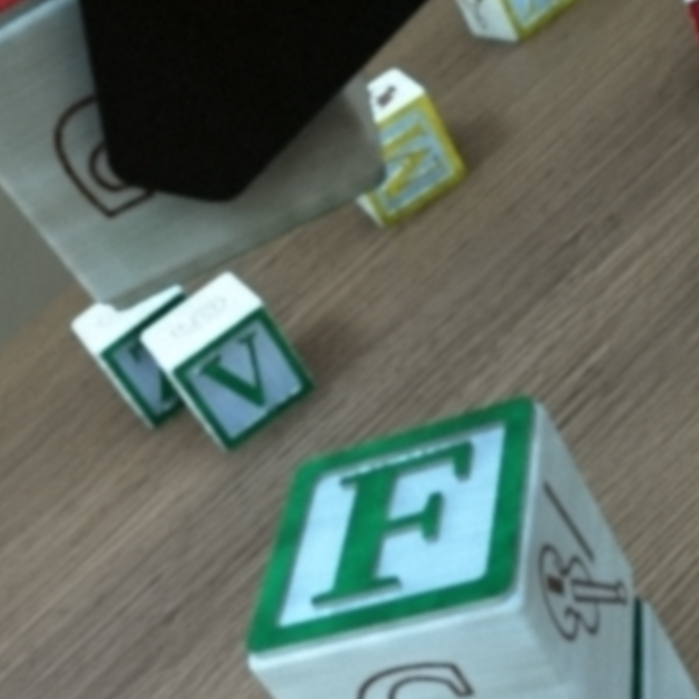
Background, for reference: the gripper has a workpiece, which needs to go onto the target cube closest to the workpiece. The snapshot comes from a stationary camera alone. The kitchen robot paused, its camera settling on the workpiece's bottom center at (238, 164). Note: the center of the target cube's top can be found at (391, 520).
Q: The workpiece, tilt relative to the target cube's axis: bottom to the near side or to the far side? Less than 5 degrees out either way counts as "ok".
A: far side
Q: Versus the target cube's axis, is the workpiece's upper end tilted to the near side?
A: yes
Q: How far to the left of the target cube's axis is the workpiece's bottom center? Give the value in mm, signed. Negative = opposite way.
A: -6
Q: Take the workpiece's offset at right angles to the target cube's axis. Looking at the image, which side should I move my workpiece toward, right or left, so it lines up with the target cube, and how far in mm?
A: Left, 6 mm
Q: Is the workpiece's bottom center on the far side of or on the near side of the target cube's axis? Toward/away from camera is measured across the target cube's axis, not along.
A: far side
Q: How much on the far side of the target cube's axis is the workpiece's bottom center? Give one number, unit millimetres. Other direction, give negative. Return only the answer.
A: +16
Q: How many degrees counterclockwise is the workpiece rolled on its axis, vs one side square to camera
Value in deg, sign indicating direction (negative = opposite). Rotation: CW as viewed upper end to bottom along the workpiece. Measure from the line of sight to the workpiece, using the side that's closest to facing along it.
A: -15
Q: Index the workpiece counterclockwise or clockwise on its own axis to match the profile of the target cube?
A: clockwise
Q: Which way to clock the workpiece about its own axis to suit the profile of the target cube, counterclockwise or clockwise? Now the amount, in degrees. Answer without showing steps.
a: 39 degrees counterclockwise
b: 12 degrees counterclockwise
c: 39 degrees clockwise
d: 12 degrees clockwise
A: d
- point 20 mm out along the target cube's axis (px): (295, 372)
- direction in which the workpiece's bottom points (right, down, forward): [0.46, 0.58, 0.67]
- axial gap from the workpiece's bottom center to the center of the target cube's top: 34 mm
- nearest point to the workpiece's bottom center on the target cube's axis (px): (217, 253)
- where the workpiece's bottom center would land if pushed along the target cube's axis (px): (395, 419)
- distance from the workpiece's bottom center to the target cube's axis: 17 mm
